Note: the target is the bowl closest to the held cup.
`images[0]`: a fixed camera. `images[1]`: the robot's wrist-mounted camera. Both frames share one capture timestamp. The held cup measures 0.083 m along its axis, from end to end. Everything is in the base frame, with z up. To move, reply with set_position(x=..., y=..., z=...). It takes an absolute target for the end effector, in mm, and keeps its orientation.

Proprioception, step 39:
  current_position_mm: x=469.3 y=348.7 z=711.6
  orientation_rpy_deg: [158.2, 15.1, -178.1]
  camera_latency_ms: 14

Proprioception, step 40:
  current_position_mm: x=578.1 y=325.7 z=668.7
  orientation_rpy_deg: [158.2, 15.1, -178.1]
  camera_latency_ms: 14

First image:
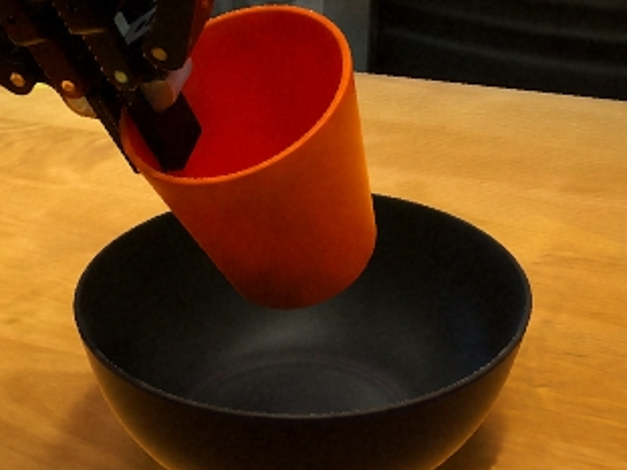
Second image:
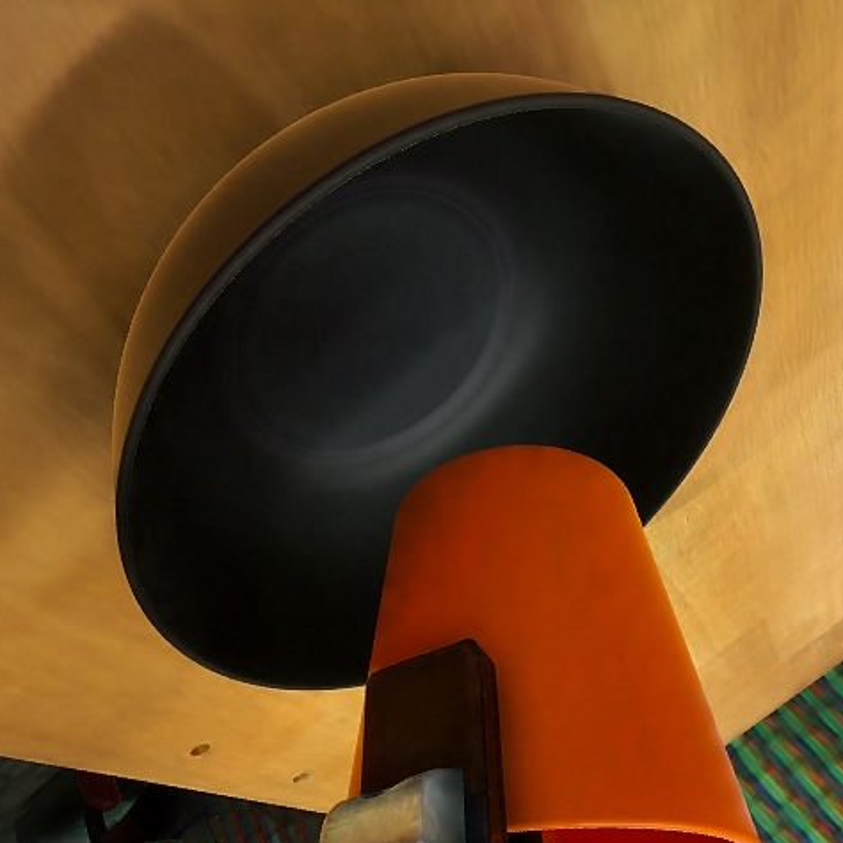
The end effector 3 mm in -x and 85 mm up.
set_position(x=575.1, y=325.7, z=753.7)
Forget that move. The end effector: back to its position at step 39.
set_position(x=469.3, y=348.7, z=711.6)
